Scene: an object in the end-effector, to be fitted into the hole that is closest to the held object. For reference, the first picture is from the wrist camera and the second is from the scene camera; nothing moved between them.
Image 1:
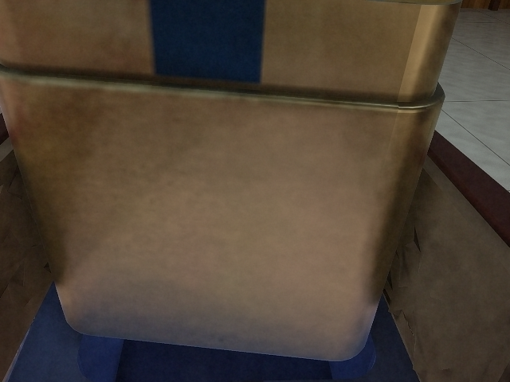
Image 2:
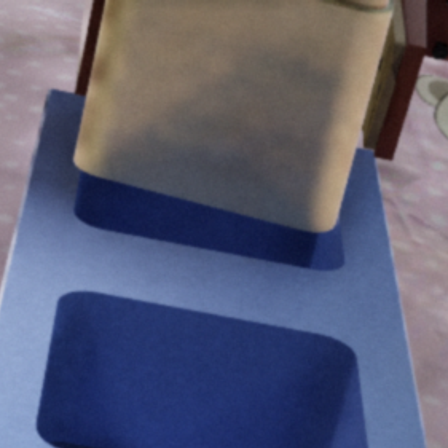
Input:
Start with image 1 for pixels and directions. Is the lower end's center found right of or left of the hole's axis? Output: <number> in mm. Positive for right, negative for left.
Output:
0
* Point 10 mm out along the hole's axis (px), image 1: x=230, y=230
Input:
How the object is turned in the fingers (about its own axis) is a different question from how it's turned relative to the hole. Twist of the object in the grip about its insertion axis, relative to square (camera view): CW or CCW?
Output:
CW
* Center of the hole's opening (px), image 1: x=228, y=269
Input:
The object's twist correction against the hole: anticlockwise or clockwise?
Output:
The twist correction is anticlockwise.
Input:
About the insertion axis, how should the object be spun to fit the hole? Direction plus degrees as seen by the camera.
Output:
CCW 8°
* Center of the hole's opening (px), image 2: x=210, y=192
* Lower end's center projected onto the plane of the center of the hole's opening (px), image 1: x=229, y=269
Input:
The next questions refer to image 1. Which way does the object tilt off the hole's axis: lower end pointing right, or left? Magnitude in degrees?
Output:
1 degree right
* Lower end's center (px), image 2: x=218, y=157
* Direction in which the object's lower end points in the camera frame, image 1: [-0.05, 0.81, 0.59]
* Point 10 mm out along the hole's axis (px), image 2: x=221, y=143
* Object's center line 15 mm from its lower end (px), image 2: x=236, y=82
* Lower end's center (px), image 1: x=230, y=242
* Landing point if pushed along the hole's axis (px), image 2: x=210, y=192
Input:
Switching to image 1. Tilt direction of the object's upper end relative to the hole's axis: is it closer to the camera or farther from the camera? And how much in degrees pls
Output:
1 degree closer
